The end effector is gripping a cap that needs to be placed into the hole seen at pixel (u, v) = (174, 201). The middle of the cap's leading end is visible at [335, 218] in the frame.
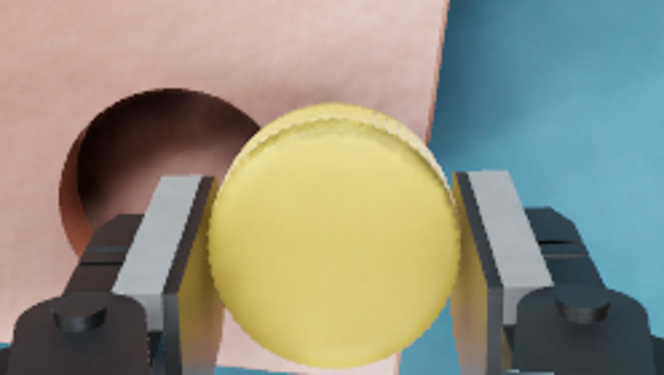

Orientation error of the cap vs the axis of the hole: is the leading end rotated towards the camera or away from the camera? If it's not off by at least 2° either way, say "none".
Away
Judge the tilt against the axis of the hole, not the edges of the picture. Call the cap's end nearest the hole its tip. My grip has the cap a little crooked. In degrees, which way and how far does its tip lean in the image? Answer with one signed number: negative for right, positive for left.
-2°
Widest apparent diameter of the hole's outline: 232 px
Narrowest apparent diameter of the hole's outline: 220 px
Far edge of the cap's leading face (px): [310, 329]
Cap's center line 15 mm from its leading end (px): [335, 239]
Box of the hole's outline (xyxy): [58, 88, 289, 310]
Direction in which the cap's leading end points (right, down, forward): [-0.01, -0.07, 1.00]
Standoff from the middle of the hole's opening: 7.1 mm
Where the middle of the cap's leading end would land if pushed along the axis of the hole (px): [335, 203]
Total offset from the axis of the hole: 22.0 mm
